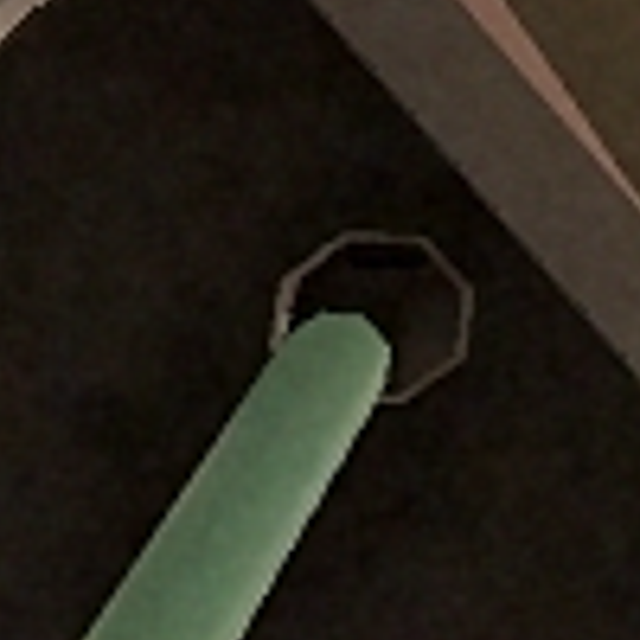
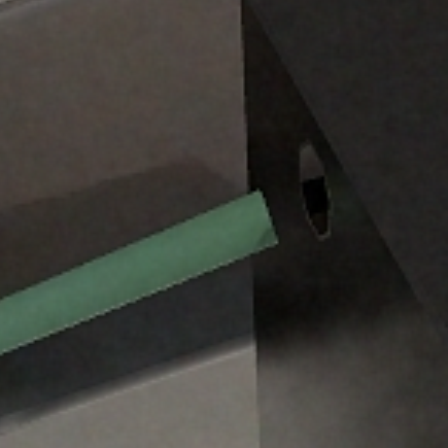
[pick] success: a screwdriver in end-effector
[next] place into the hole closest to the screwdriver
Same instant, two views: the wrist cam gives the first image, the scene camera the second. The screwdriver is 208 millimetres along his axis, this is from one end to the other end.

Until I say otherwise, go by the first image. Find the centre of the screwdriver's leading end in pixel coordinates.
[334, 360]
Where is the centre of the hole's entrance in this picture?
[371, 321]
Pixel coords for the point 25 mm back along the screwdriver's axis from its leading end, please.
[181, 612]
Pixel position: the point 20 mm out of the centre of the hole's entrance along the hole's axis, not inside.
[343, 458]
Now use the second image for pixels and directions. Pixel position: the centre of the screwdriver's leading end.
[271, 216]
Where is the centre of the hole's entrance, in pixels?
[314, 192]
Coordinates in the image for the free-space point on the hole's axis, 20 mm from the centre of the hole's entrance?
[79, 254]
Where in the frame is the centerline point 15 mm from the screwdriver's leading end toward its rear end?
[105, 284]
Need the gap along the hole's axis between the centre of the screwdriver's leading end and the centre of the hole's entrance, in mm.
3.6 mm
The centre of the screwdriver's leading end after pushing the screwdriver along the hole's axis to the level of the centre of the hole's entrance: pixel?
[313, 205]
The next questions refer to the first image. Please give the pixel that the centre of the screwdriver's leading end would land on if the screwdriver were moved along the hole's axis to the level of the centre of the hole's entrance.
[339, 338]
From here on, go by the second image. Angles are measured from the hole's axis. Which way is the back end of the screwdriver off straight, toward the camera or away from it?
Away from the camera, by 9°.
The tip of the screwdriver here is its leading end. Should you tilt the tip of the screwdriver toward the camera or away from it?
away
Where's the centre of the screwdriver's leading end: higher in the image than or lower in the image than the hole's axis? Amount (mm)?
Lower, 1.0 mm
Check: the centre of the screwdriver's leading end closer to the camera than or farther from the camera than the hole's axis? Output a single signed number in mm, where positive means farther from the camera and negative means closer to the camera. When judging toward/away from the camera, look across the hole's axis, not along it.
1.3
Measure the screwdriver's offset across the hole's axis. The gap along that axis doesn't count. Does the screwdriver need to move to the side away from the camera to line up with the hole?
No
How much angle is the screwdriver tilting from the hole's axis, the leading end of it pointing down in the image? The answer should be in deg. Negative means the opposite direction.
-8
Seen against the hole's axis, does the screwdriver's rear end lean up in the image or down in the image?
Down
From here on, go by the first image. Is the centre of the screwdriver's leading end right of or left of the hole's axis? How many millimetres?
Left, 1.3 mm
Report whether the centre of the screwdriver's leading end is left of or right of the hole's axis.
Left
